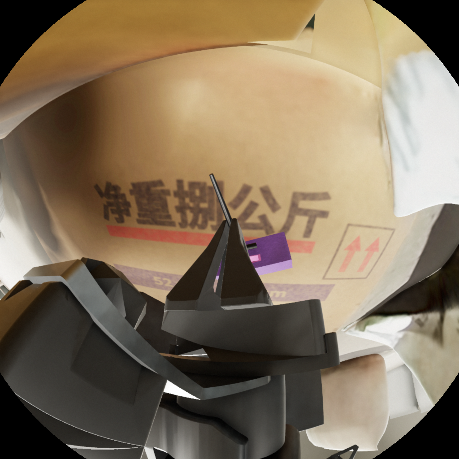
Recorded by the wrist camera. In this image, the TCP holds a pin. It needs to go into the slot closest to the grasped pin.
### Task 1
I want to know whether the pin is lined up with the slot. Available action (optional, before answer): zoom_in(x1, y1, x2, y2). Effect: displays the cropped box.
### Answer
zoom_in(150, 170, 300, 320)
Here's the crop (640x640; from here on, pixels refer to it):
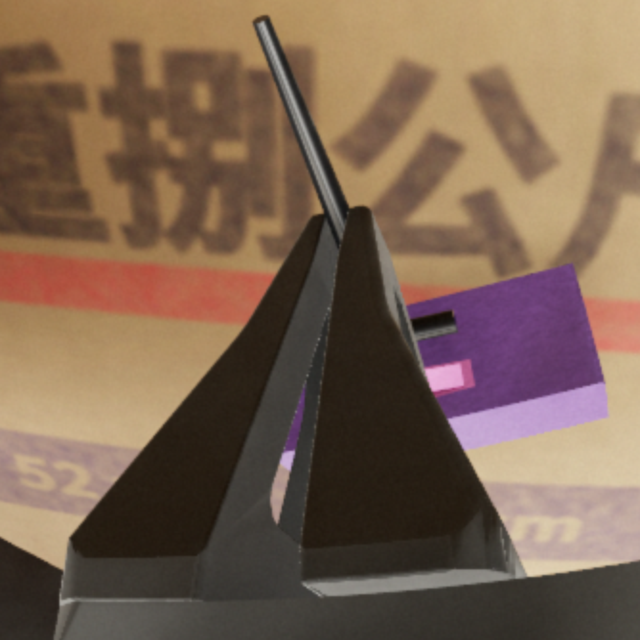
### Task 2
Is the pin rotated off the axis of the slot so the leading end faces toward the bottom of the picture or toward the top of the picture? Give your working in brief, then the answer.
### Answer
Leading end at (389, 343)
50 mm back along its center line: (308, 139)
If it were straight, that would be at (297, 198)
The difference has a component of 64.6 px toward the top of the picture
At about 4.83 px/mm, that's 64.6 / 4.83 = 13.4 mm
Its rear end leans asin(13.4 / 50) = 16° that way, so its leading end points toward the bottom of the picture
Final answer: Down
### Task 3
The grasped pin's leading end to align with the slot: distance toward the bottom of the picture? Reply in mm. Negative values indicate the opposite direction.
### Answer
-1.3
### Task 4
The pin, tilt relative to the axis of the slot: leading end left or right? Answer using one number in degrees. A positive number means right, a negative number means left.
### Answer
-1
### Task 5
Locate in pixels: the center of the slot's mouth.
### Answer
(399, 389)
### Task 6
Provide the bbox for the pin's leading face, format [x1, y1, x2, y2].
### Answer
[323, 321, 458, 365]
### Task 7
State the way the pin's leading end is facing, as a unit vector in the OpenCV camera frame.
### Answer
[0.30, 0.74, 0.61]
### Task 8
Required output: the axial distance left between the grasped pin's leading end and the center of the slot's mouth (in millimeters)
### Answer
24.6
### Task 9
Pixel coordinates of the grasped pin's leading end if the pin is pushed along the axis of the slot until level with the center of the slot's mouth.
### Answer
(419, 391)
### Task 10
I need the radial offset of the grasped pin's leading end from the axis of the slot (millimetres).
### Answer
4.8
